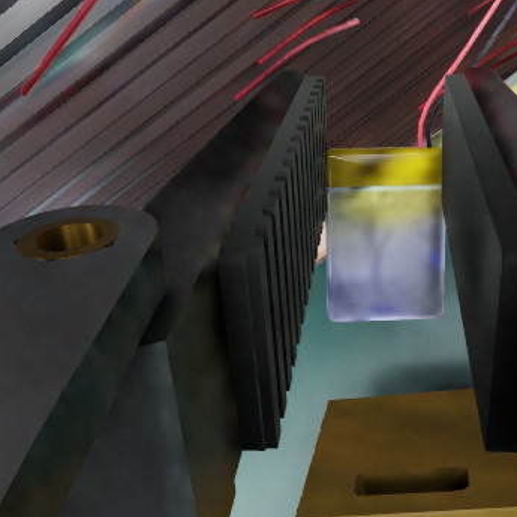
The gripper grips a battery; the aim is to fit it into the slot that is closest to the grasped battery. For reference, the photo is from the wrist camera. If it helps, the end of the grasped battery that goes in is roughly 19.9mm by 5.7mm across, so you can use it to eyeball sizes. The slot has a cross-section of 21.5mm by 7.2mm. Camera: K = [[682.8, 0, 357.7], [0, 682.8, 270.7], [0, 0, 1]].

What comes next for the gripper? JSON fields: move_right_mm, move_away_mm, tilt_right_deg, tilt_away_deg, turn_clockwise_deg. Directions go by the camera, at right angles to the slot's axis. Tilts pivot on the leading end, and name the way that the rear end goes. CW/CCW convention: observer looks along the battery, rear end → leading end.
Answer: {"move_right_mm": 0.1, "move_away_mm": -1.7, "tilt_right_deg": -8, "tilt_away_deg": -4, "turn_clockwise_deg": 11}

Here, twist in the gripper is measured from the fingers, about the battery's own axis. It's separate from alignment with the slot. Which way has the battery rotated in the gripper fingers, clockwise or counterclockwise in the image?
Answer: Counterclockwise

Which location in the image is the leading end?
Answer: (384, 316)

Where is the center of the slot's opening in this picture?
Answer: (410, 481)

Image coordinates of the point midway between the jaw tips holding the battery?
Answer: (384, 140)

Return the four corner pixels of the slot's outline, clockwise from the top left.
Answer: (356, 473), (467, 465), (469, 490), (352, 497)

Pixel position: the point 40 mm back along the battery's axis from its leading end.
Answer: (384, 79)

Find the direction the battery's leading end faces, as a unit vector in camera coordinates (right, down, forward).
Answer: [0.01, 0.97, 0.26]

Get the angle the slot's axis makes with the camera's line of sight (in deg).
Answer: 54°

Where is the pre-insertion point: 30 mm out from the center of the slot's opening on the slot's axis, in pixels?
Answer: (388, 337)

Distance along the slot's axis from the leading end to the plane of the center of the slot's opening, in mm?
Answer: 33.2 mm

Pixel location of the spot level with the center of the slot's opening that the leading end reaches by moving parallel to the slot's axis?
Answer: (409, 475)

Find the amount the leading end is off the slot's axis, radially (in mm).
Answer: 1.7 mm
